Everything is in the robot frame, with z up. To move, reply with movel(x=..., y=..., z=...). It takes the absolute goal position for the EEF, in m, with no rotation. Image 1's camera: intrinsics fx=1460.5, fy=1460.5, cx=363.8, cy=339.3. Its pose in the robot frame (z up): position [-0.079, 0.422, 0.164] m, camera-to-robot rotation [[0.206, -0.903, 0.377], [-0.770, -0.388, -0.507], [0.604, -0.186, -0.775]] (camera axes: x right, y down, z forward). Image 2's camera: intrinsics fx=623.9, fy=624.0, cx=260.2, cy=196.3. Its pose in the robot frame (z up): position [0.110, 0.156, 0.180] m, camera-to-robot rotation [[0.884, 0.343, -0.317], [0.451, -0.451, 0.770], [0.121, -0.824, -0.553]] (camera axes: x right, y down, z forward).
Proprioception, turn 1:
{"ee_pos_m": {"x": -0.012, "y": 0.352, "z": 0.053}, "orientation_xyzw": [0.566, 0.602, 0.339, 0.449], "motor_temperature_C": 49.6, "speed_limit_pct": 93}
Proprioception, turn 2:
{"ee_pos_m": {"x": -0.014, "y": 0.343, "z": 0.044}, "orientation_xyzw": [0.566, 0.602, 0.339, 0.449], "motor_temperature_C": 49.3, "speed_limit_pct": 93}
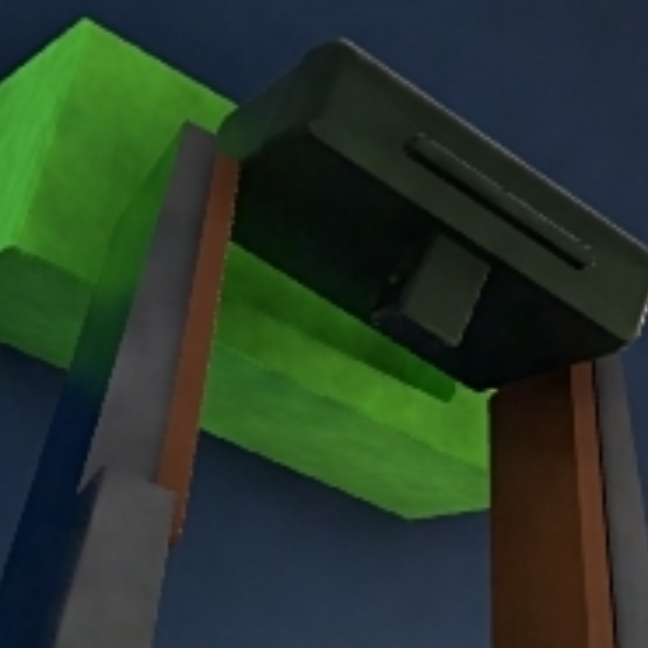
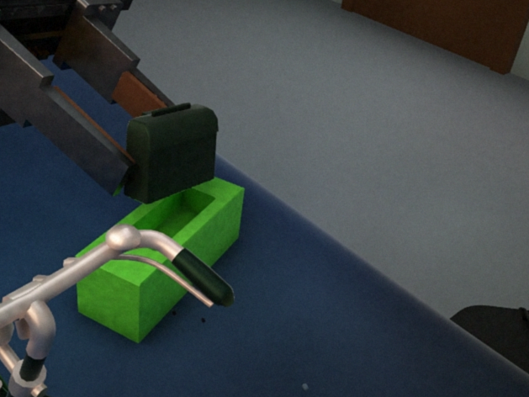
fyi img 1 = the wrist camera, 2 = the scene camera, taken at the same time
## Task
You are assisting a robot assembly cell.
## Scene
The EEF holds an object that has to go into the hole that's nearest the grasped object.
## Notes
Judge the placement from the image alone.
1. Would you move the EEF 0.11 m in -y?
movel(x=-0.014, y=0.233, z=0.044)
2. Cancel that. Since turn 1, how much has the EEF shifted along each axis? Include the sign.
{"x": -0.002, "y": -0.009, "z": -0.009}
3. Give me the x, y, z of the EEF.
{"x": -0.014, "y": 0.343, "z": 0.044}
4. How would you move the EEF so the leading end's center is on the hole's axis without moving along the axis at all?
movel(x=-0.011, y=0.340, z=0.044)
